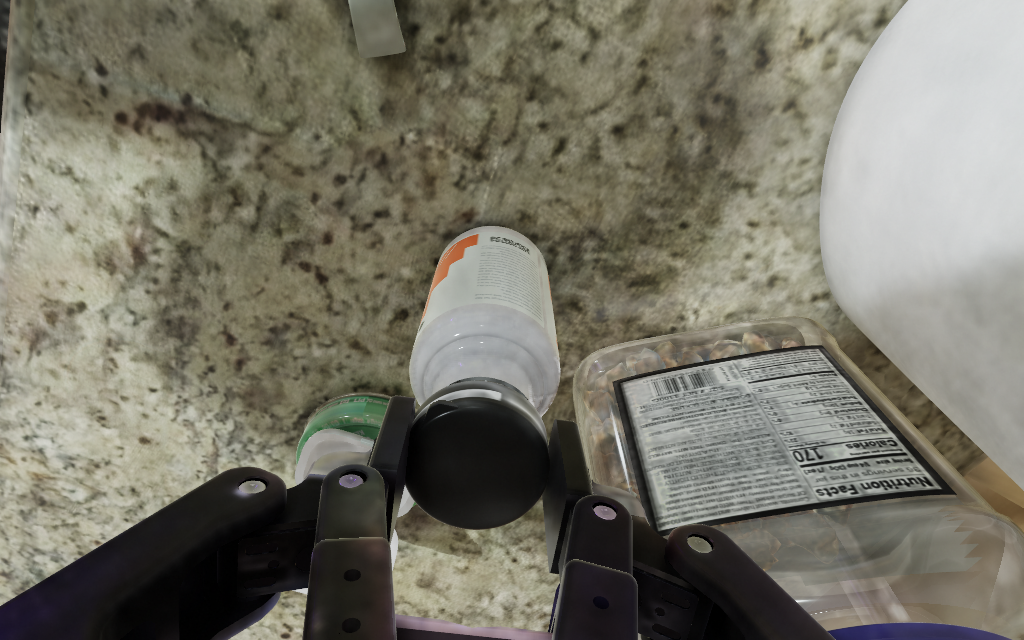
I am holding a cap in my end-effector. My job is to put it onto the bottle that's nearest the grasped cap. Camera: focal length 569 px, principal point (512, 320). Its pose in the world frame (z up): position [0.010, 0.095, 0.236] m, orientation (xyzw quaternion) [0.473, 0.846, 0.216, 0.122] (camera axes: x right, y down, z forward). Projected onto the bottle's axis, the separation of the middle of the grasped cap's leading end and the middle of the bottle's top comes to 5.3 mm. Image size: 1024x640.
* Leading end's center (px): (478, 442)
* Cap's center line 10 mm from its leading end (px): (475, 462)
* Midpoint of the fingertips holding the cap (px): (478, 439)
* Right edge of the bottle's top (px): (535, 425)
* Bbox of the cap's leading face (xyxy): [408, 379, 547, 500]
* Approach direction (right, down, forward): [0.00, -0.48, 0.88]
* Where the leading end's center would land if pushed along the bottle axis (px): (479, 430)
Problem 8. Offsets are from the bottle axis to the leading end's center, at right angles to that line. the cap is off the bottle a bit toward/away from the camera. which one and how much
away, 4 mm
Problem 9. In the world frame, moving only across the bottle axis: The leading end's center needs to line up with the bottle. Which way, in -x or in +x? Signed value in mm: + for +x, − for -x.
-3
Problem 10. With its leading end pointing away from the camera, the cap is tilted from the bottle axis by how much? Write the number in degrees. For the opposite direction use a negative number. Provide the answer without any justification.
9.3
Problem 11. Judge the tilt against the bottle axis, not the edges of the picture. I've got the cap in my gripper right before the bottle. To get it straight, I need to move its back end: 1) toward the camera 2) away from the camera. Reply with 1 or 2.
2
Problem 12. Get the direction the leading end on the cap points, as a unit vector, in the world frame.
[0.14, 0.08, -0.99]
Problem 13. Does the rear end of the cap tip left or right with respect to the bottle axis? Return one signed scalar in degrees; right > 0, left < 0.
-0.8
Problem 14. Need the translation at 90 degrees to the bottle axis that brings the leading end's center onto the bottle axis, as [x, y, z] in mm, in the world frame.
[-3.4, -1.2, 0.0]
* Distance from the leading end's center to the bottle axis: 4 mm
